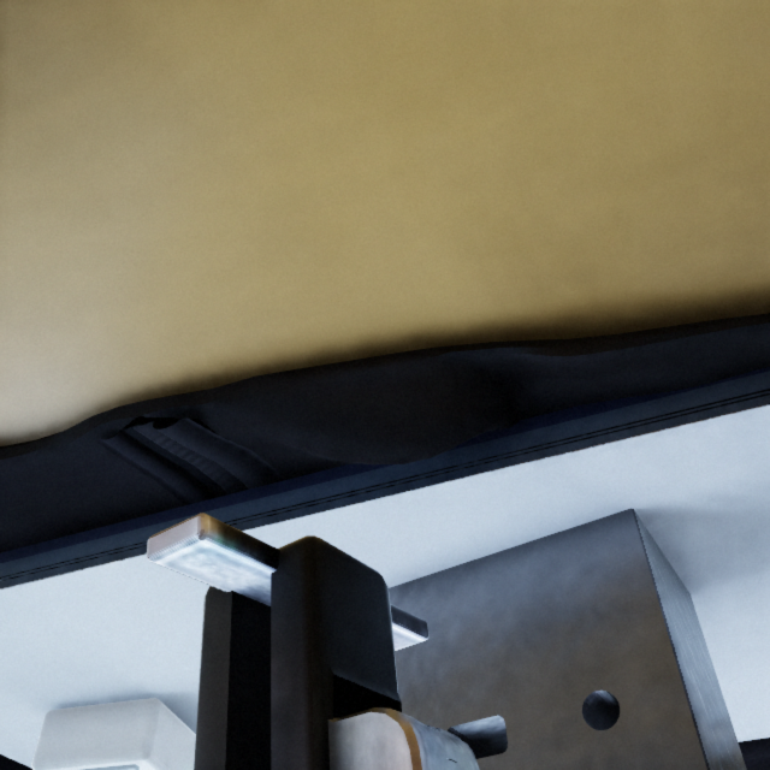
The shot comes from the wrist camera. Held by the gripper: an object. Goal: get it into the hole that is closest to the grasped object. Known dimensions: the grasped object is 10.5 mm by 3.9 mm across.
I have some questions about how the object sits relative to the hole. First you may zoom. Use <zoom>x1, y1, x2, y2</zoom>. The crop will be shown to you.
<zoom>340, 430, 680, 770</zoom>
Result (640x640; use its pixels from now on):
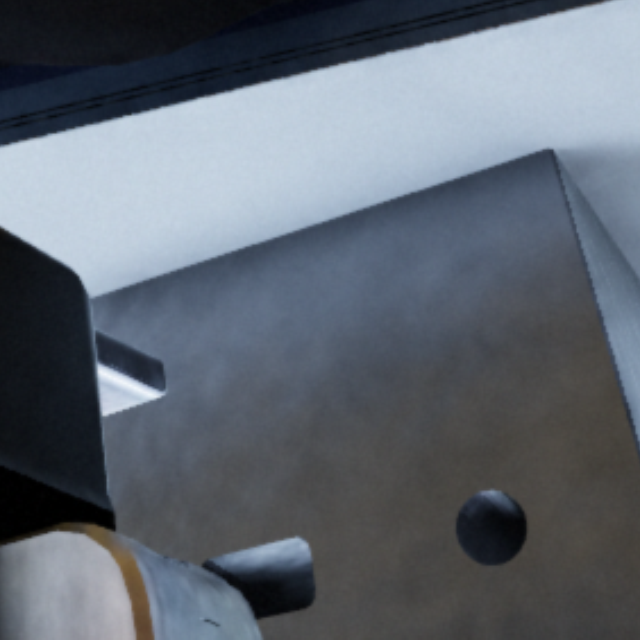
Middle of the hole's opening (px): (256, 582)
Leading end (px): (123, 392)
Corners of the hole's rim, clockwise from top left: (198, 561), (308, 534), (317, 605), (203, 631)
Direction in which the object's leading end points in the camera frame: [0.54, 0.46, 0.70]
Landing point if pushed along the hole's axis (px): (319, 536)

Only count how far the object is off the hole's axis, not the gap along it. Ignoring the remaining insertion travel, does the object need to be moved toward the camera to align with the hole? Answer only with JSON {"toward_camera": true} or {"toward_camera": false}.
{"toward_camera": false}

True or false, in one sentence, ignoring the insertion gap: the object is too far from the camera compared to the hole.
False, it is not too far from the camera.

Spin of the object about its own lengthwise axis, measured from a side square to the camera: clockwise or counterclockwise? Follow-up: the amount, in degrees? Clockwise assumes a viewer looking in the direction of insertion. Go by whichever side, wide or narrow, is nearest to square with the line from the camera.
36 degrees counterclockwise

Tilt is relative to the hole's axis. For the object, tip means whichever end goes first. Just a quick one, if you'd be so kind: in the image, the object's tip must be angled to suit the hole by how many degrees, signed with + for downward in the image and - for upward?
+7°

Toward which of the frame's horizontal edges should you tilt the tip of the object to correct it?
Toward the bottom edge

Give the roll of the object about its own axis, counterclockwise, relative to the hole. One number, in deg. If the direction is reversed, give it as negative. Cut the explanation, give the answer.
1
